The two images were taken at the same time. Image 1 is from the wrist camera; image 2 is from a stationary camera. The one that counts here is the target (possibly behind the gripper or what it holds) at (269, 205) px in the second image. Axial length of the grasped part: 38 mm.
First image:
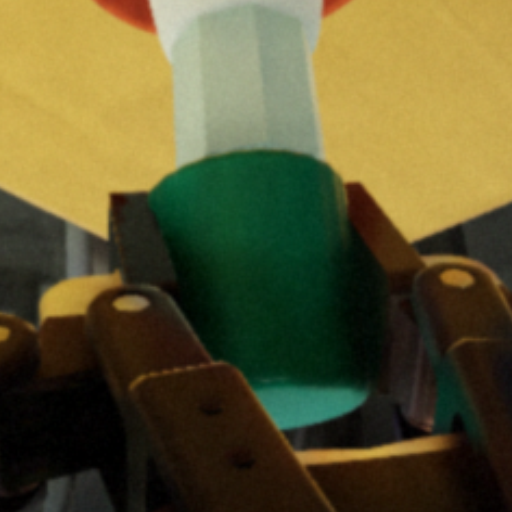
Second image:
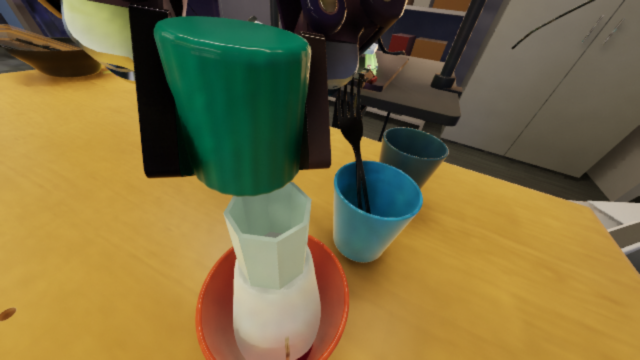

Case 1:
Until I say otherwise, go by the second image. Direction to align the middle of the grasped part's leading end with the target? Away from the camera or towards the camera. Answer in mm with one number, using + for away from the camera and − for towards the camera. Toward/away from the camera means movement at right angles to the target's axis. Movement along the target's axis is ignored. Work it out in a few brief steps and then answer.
The second image: leading end at (250, 162), target at (269, 205)
The first image: leading end at (244, 194), target at (253, 184)
Let g be the gap along the axis, d the offset away from the second image's camera, and s the offset to the right in the second image
s ≈ -4.9 mm
In the second image it looks 15.5 mm out along the axis: 0.69 g + 0.73 d + 0.03 s = 15.5
In the first image it looks 1.5 mm out along the axis: 0.86 g - 0.49 d + 0.12 s = 1.5
Solving: g = 9.5 mm, d = 12.4 mm
Answer: -12.4
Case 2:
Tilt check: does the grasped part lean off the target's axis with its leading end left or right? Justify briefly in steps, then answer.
Leading end at (250, 162)
30 mm back along its center line: (242, 69)
If it were straight, that would be at (237, 67)
The difference has a component of 5.3 px right
At about 4.16 px/mm, that's 5.3 / 4.16 = 1.3 mm
Its rear end leans asin(1.3 / 30) = 2° that way, so its leading end points left
Answer: Left
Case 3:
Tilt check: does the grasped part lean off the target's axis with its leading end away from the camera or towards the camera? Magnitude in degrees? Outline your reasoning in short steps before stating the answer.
If it were straight, the grasped part would be seen about 55° from end-on
It's seen about 52° from end-on
Its rear end leans 55 - 52 = 3° towards the camera, so its leading end points away from the camera
Answer: 3° away
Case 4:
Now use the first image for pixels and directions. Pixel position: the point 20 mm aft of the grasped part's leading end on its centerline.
(255, 303)
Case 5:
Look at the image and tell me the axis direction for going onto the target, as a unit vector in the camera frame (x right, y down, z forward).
[0.01, -0.81, 0.59]
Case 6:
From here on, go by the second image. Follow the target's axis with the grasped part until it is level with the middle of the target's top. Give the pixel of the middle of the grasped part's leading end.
(253, 183)
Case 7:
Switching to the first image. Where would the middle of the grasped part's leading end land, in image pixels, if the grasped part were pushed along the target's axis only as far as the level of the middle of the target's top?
(240, 147)
